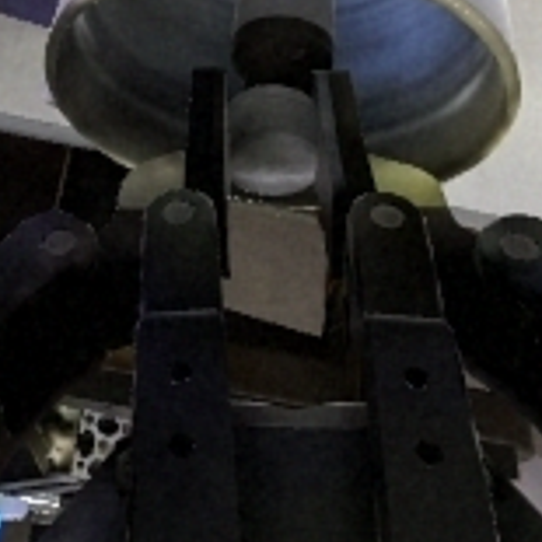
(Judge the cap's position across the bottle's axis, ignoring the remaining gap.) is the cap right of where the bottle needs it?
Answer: no
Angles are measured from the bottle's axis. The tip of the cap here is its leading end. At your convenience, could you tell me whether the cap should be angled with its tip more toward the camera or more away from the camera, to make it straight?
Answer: Toward
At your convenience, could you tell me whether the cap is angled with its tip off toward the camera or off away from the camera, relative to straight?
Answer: Away
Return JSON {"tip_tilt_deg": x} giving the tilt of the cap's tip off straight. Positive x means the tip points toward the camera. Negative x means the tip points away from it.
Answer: {"tip_tilt_deg": -11}
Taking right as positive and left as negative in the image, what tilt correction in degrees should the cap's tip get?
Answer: 5°
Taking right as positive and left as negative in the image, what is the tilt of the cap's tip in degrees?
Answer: -5°
